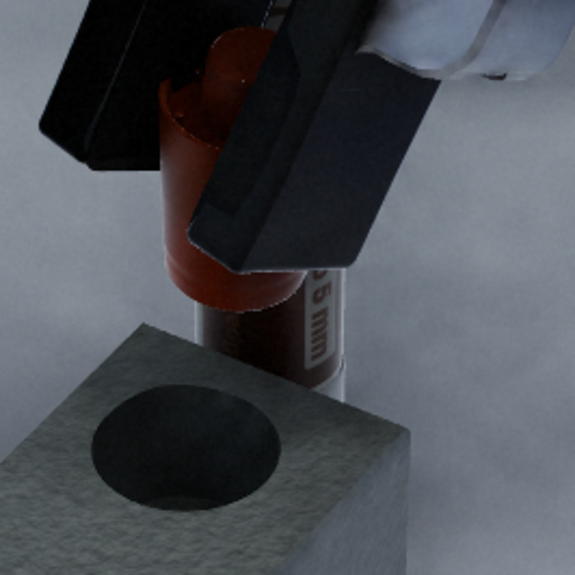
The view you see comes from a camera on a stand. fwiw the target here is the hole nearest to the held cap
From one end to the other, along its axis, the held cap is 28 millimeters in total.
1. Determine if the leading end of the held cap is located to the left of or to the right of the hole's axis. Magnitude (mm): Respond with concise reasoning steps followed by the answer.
Bottom at (235, 263), hole at (185, 446)
Gap along the axis ≈ 26.8 mm
Pushed straight in, it lands at (236, 458)
Its miss has a component of 51.1 px to the right
Scale that way ≈ 9.19 px/mm
Offset = 51.1 / 9.19 = 5.6 mm
Answer: right, 5.6 mm
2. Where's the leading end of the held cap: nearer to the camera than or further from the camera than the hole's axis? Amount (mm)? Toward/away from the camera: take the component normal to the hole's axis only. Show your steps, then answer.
Bottom at (235, 263), hole at (185, 446)
Gap along the axis ≈ 26.8 mm
Pushed straight in, it lands at (236, 458)
Its miss has a component of 12.0 px nearer to the camera
Scale that way ≈ 6.03 px/mm
Offset = 12.0 / 6.03 = 2.0 mm
Answer: nearer, 2.0 mm
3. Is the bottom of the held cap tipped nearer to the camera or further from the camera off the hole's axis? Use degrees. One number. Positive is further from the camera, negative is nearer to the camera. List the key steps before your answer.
If it were straight, the held cap would be seen about 52° from end-on
It's seen about 47° from end-on
Its top leans 52 - 47 = 5° nearer to the camera, so its bottom points further from the camera
Answer: +5
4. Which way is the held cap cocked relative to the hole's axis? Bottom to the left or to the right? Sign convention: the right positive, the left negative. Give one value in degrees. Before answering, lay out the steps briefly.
Bottom at (235, 263)
20 mm back along its center line: (247, 117)
If it were straight, that would be at (235, 107)
The difference has a component of 12.4 px to the right
At about 9.94 px/mm, that's 12.4 / 9.94 = 1.2 mm
Its top leans asin(1.2 / 20) = 3° that way, so its bottom points to the left
Answer: -3
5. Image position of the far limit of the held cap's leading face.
(235, 214)
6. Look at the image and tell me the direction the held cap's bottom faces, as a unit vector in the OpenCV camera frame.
[-0.04, 0.67, 0.74]
